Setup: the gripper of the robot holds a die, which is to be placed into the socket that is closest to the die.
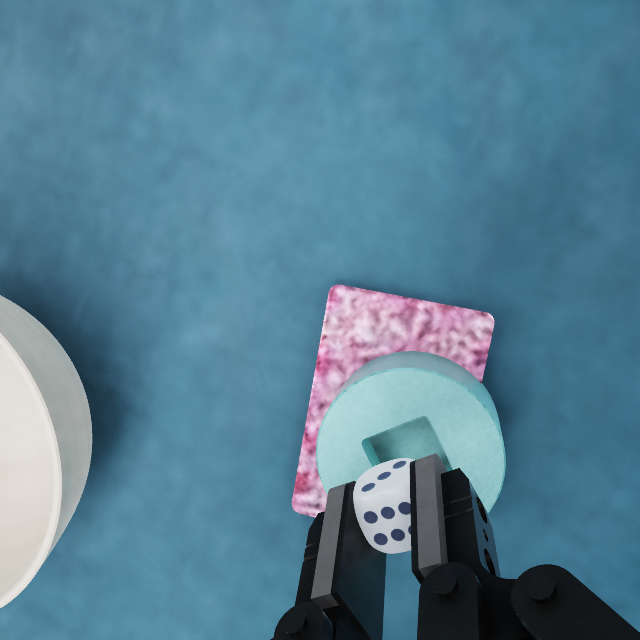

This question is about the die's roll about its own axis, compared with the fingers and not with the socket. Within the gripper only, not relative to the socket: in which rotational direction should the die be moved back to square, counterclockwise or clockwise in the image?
Counterclockwise
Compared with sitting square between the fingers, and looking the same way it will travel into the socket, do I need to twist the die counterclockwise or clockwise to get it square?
counterclockwise
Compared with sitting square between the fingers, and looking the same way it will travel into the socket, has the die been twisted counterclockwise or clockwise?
clockwise
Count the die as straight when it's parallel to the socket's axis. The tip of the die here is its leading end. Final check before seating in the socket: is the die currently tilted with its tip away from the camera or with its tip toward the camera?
It is tilted with its tip 6° toward the camera.
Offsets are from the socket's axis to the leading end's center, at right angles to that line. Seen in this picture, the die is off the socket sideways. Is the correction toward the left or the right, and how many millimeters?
Toward the right, 1 mm
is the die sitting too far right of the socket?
no
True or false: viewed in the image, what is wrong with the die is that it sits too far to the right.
False
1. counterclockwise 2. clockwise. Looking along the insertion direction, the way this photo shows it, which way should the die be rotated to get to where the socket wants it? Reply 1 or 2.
1
